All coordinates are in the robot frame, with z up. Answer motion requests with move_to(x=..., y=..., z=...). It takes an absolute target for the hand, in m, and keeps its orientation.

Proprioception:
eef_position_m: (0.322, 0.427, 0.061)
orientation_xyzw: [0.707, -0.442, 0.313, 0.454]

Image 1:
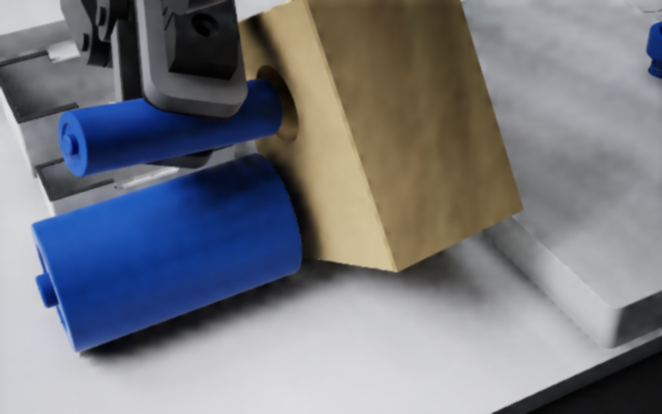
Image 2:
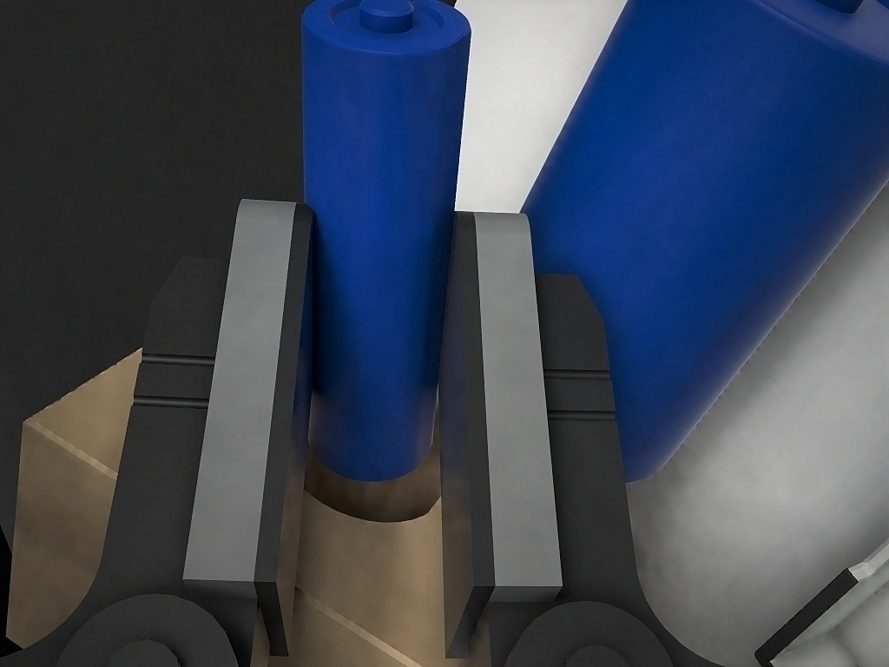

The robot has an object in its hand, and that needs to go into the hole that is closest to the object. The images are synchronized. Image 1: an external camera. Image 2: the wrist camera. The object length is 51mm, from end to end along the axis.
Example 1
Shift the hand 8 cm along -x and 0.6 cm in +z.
move_to(x=0.242, y=0.427, z=0.067)

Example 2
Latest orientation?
[0.707, -0.442, 0.313, 0.454]
